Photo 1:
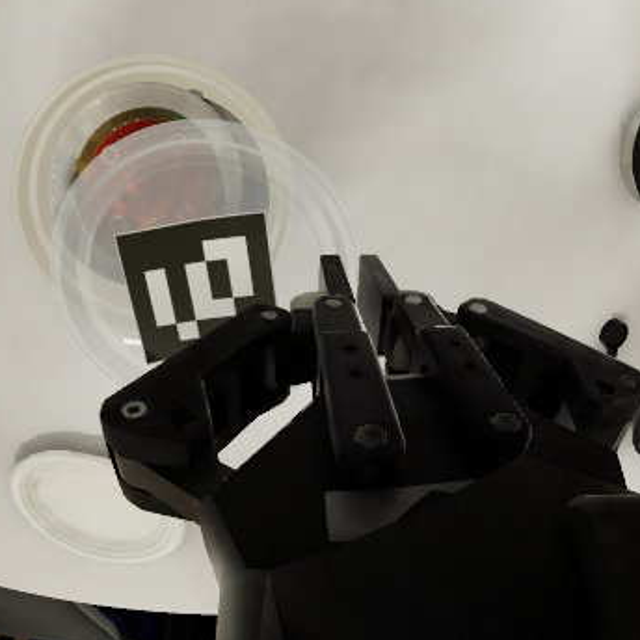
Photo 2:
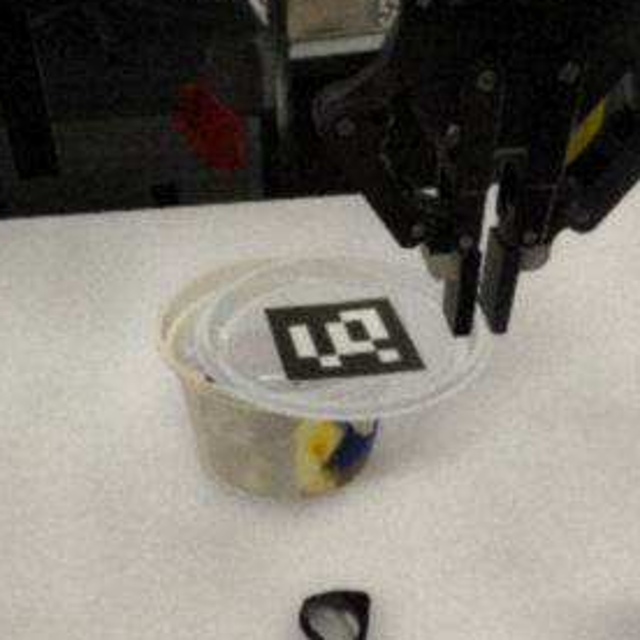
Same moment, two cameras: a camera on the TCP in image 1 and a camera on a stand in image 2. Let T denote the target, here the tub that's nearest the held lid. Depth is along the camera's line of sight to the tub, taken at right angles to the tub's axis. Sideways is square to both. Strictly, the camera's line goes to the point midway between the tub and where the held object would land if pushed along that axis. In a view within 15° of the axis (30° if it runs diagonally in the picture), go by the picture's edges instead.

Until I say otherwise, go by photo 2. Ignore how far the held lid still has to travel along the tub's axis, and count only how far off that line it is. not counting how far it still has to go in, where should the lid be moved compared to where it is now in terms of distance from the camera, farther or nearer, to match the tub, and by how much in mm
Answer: farther, 26 mm
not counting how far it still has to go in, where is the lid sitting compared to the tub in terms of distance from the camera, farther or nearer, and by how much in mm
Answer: nearer, 26 mm
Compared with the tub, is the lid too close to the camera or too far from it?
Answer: Too close
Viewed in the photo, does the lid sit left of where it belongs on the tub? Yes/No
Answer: No
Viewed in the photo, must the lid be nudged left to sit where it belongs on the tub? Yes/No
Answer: Yes
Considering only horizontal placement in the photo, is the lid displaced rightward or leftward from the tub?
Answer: It's displaced rightward.
